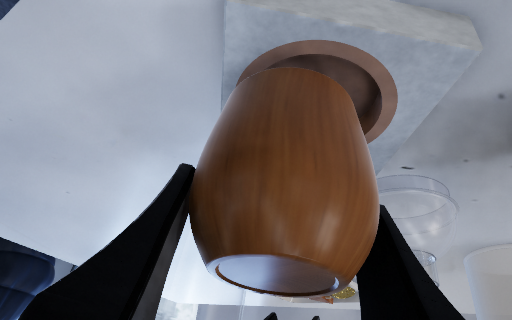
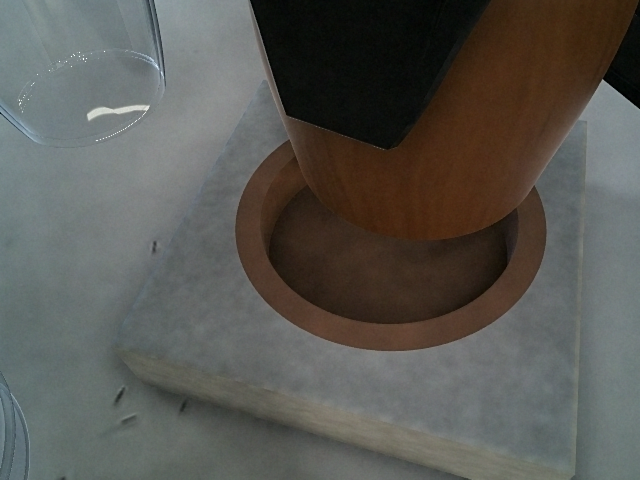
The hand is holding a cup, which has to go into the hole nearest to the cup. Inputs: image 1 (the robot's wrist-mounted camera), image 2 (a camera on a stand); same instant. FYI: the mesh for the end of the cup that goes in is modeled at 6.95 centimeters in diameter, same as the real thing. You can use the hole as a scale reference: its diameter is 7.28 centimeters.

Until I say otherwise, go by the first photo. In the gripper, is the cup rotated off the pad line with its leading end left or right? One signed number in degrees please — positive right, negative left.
0

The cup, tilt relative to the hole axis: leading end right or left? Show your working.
Leading end at (288, 119)
50 mm back along its center line: (281, 205)
If it were straight, that would be at (278, 206)
The difference has a component of 3.2 px right
At about 2.4 px/mm, that's 3.2 / 2.4 = 1.3 mm
Its back end leans asin(1.3 / 50) = 1° that way, so its leading end points left
=> Left

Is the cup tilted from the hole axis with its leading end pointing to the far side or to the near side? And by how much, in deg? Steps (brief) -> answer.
If it were straight, the cup would be seen about 47° from end-on
It's seen about 46° from end-on
Its back end leans 47 - 46 = 1° to the near side, so its leading end points to the far side
=> Far side, 1 deg

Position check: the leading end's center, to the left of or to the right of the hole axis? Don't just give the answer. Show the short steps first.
Leading end at (288, 119), hole at (311, 110)
Gap along the axis ≈ 14.5 mm
Pushed straight in, it lands at (291, 99)
Its miss has a component of 21.3 px left
Scale that way ≈ 1.85 px/mm
Offset = 21.3 / 1.85 = 11.5 mm
=> Left

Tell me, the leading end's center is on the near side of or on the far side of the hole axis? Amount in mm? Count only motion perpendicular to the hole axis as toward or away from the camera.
Near side, 7.4 mm
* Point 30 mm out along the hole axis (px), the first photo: (308, 153)
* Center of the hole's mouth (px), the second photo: (386, 210)
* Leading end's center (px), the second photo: (415, 146)
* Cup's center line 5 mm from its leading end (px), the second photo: (417, 132)
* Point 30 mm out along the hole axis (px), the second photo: (387, 131)
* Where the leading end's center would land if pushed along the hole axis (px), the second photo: (413, 182)
